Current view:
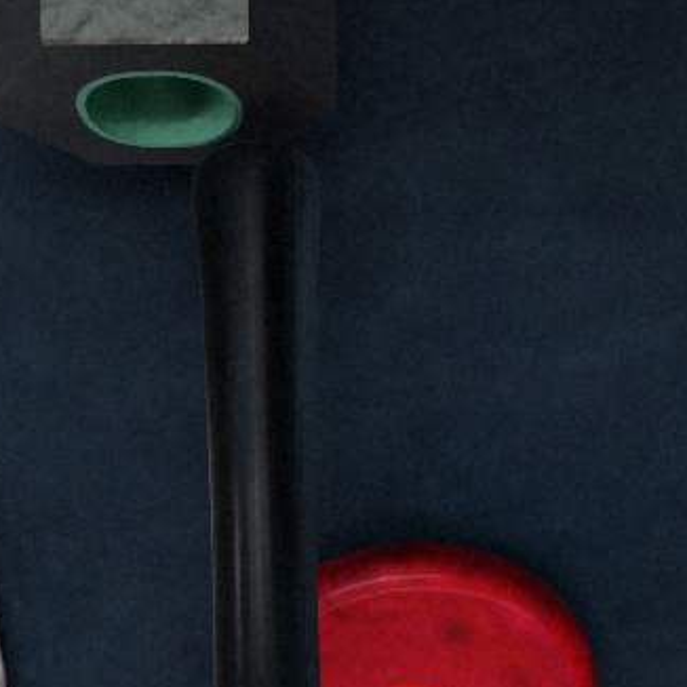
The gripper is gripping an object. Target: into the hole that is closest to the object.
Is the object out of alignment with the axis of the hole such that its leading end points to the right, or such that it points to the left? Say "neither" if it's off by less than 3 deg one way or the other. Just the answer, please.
neither
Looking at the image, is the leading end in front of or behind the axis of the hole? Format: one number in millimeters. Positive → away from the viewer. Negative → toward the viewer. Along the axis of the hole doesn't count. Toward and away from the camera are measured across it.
8.2
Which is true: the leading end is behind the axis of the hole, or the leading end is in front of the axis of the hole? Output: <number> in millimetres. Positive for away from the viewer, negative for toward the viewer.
8.2
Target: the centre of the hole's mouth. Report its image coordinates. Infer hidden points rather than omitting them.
[160, 112]
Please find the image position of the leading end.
[255, 160]
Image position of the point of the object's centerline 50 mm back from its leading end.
[262, 476]
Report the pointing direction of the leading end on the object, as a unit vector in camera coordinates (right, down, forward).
[-0.02, -1.00, 0.00]
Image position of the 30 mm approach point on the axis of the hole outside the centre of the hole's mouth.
[163, 312]
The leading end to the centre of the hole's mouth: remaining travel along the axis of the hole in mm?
4.3 mm
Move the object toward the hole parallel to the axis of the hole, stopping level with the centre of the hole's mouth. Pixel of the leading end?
[255, 133]
